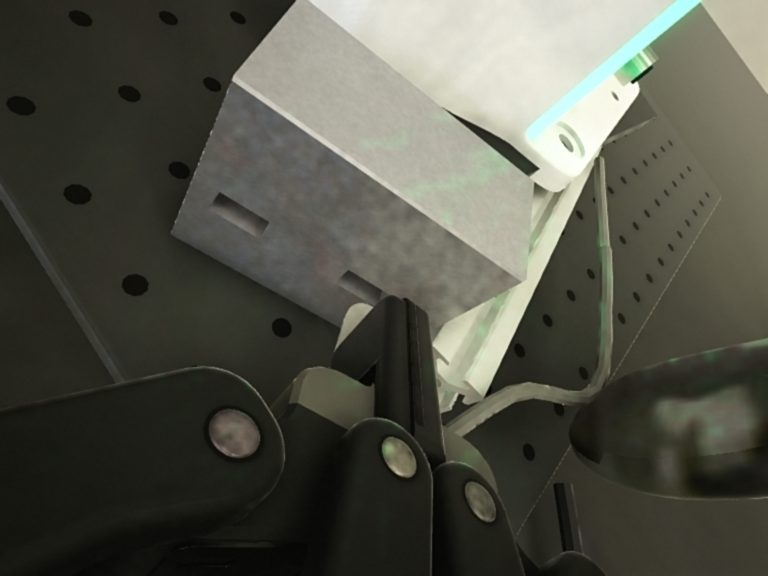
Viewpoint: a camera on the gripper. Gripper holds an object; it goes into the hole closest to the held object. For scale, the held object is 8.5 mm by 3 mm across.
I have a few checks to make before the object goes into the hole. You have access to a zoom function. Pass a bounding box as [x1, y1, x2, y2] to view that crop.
[300, 200, 440, 340]
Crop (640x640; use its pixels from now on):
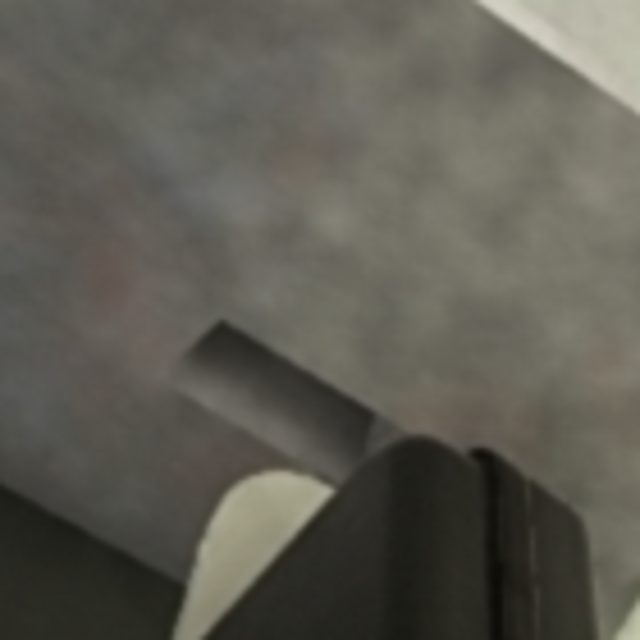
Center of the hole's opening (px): (289, 409)
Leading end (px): (303, 493)
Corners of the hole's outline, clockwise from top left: (156, 377), (221, 319), (424, 441), (351, 491)
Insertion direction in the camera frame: [0.24, -0.78, 0.58]
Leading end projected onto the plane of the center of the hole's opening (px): (326, 422)
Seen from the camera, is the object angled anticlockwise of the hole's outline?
Yes
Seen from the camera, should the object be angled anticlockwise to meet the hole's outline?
No
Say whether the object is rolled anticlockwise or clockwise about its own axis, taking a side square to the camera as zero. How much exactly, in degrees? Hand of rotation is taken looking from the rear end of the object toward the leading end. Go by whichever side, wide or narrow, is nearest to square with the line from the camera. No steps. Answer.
Clockwise, 9°
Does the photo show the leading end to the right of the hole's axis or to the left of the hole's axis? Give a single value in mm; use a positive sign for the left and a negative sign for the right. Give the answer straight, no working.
-2.1
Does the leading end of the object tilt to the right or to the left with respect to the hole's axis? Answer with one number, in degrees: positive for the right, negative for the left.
-2
